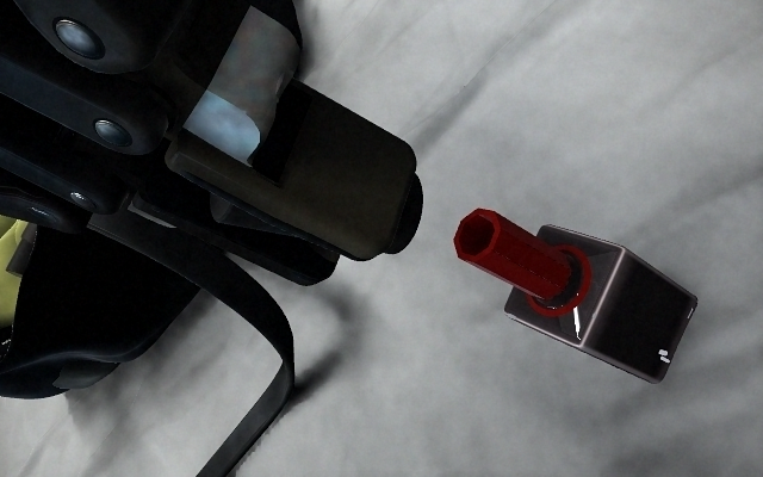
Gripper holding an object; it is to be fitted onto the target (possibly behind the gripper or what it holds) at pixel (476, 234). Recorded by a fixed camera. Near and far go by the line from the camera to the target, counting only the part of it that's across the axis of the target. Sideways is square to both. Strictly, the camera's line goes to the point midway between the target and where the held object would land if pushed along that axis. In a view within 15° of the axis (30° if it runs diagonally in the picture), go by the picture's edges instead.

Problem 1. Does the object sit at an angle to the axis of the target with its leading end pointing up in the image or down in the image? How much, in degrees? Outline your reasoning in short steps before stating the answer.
Leading end at x=399, y=211
10 mm back along its center line: x=354, y=201
If it were straight, that would be at x=361, y=191
The difference has a component of 12.3 px down in the image
At about 5.4 px/mm, that's 12.3 / 5.4 = 2.3 mm
Its tail end leans asin(2.3 / 10) = 13° that way, so its leading end points up in the image
=> up, 13°
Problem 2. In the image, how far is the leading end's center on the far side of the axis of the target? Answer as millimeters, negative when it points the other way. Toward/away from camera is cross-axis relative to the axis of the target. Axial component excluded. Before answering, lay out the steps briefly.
Leading end at x=399, y=211, target at x=476, y=234
Gap along the axis ≈ 22.8 mm
Pushed straight on, it lands at x=472, y=250
Its miss has a component of 4.7 px towards the camera
Scale that way ≈ 3.33 px/mm
Offset = 4.7 / 3.33 = 1.4 mm
=> -1.4
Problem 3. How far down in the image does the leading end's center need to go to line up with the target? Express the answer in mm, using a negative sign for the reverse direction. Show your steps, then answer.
Leading end at x=399, y=211, target at x=476, y=234
Gap along the axis ≈ 22.8 mm
Pushed straight on, it lands at x=472, y=250
Its miss has a component of 15.6 px down in the image
Scale that way ≈ 4.66 px/mm
Offset = 15.6 / 4.66 = 3.3 mm
=> -3.3
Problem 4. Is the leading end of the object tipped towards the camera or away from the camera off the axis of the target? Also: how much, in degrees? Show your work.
If it were straight, the object would be seen about 51° from end-on
It's seen about 59° from end-on
Its tail end leans 59 - 51 = 8° away from the camera, so its leading end points towards the camera
=> towards, 8°
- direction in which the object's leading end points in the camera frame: [0.85, 0.17, 0.49]
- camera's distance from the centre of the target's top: 14.7 cm
